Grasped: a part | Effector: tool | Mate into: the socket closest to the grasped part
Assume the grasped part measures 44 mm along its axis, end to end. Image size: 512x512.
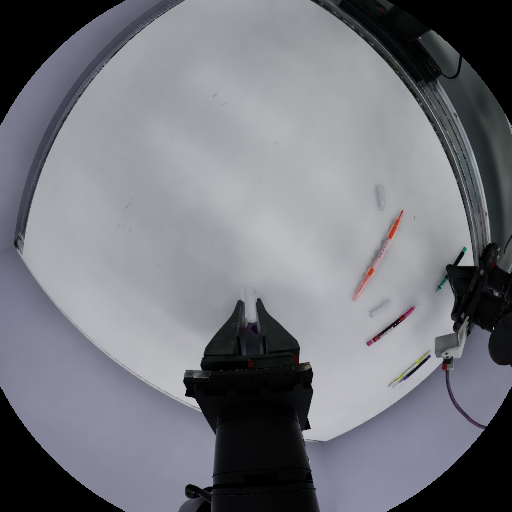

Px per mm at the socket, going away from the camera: 0.7
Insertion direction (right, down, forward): [0.04, 0.83, 0.55]
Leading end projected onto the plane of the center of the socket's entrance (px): (251, 328)
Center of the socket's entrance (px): (258, 329)
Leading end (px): (250, 318)
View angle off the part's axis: 38°
